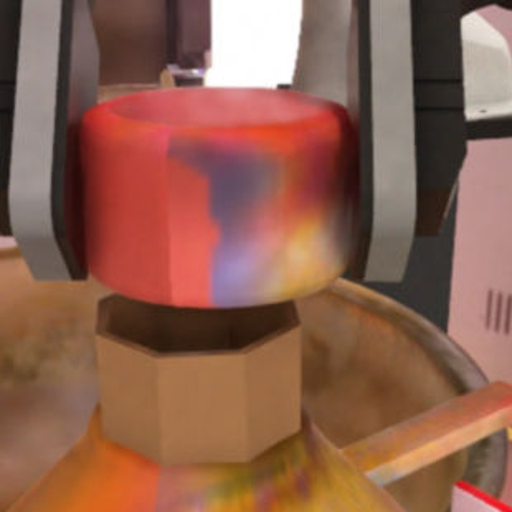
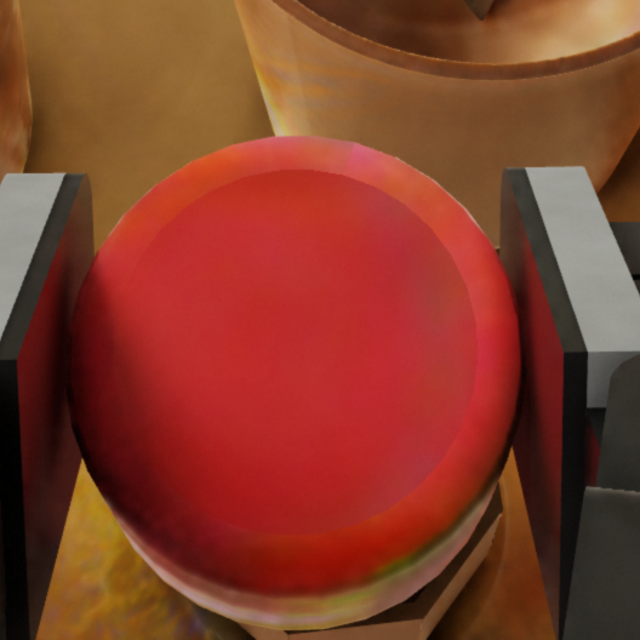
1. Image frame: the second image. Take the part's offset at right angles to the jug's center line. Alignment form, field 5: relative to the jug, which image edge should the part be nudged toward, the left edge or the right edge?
Right edge

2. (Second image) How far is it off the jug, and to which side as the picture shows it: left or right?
3.3 mm to the left

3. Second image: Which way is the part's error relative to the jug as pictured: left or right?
Left

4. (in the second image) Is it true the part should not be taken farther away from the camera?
Yes

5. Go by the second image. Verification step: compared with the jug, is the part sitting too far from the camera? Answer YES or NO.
YES

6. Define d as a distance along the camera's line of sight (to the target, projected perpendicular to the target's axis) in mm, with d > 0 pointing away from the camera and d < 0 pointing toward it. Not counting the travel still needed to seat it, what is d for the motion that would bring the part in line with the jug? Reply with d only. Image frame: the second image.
-2.3

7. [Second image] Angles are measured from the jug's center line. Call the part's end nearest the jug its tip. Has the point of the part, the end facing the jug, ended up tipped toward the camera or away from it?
Away from it
